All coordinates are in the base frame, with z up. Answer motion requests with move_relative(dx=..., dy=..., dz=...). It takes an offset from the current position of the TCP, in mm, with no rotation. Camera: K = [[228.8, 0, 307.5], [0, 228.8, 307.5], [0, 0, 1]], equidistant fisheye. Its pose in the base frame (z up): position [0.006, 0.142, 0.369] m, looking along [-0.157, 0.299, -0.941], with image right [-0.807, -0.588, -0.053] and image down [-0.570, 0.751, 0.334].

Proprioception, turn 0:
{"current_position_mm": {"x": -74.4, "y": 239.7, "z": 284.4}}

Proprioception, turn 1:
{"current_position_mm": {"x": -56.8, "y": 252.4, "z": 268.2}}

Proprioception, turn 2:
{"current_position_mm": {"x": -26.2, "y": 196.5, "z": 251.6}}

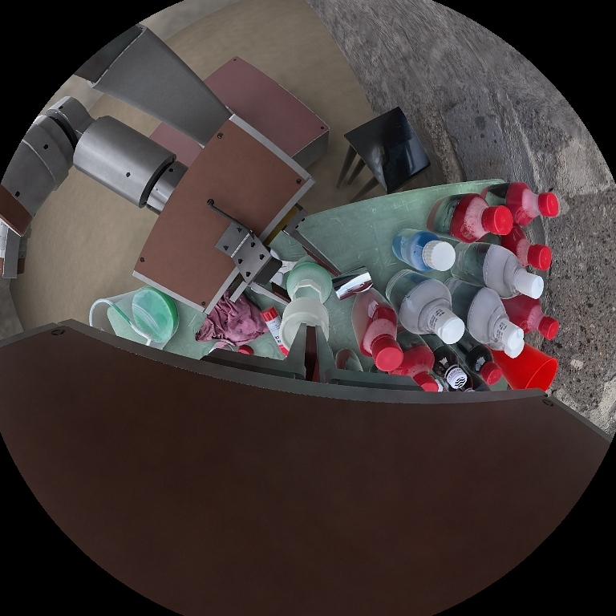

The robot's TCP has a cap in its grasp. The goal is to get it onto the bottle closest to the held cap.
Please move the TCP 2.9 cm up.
move_relative(dx=0.0, dy=0.0, dz=29.0)
